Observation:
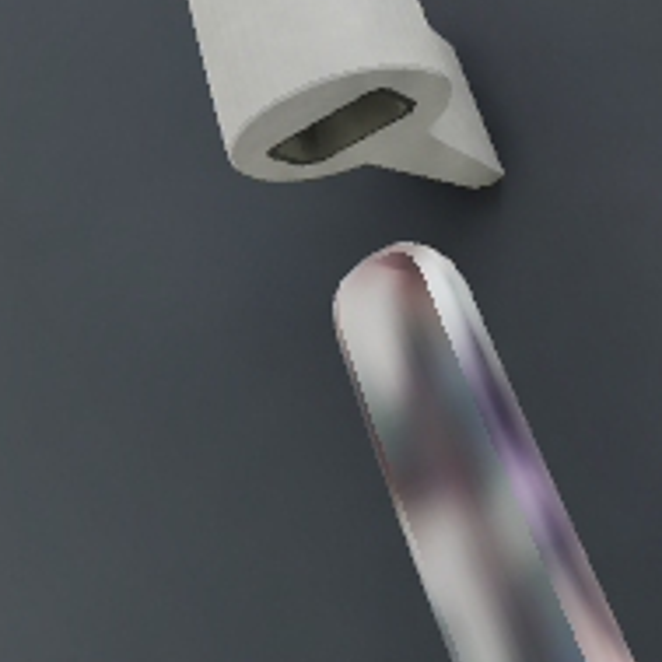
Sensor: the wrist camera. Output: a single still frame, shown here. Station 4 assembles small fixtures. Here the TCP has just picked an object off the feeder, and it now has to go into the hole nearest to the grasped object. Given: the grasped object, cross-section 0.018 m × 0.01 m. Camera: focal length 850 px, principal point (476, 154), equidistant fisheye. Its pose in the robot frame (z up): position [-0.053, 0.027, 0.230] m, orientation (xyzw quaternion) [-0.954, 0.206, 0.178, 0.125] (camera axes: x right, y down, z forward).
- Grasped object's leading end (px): (384, 263)
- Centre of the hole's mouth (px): (342, 129)
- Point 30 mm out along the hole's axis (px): (404, 307)
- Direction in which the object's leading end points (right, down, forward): [-0.35, -0.72, 0.59]
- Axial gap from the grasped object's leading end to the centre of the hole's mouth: 24.3 mm
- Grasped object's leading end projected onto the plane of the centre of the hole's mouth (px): (333, 113)

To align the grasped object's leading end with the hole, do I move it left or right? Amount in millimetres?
0.6 mm right

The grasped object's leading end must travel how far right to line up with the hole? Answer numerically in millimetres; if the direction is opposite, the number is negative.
0.6

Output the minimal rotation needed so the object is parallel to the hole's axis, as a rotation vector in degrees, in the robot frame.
[16, 0, -9]

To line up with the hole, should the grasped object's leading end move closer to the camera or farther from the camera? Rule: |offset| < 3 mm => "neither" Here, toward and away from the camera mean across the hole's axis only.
Farther

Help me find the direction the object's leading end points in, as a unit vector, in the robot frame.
[-0.15, 0.95, -0.28]

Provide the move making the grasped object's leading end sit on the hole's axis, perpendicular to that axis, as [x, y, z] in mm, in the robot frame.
[-2.7, 0.0, -6.8]

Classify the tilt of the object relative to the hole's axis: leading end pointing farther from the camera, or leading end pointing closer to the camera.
Farther

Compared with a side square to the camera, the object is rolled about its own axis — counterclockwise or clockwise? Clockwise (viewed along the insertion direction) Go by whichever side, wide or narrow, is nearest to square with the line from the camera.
Counterclockwise
